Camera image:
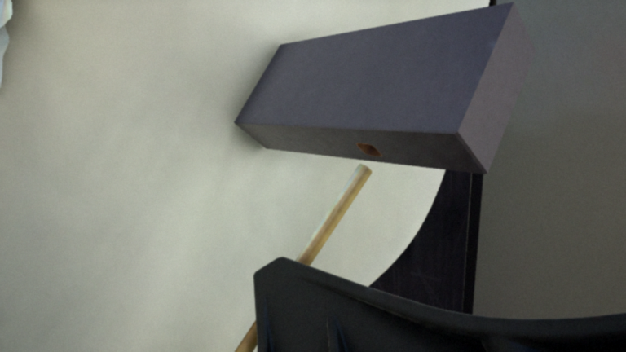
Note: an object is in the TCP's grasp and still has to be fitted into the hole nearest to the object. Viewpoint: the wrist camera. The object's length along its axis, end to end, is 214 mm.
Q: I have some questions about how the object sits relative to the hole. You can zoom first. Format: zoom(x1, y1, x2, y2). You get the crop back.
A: zoom(310, 110, 420, 220)
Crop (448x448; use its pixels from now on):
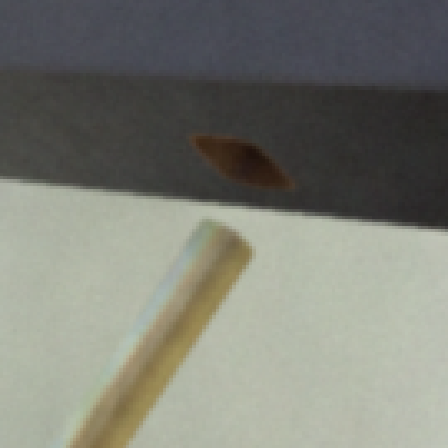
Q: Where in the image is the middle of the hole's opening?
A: (242, 162)
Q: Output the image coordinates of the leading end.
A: (229, 235)
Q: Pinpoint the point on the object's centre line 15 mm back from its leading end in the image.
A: (130, 383)
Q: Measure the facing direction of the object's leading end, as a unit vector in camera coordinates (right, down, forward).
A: [0.56, -0.81, 0.16]
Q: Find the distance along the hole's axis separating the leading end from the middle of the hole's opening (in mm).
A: 6 mm
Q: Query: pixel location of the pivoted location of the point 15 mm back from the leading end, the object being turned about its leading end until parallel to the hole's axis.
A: (153, 392)
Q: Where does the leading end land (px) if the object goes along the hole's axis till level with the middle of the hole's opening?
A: (256, 178)
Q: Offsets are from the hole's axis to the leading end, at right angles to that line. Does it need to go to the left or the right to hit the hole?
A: left
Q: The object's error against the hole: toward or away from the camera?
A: Away
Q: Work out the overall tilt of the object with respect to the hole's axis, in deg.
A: 9 deg
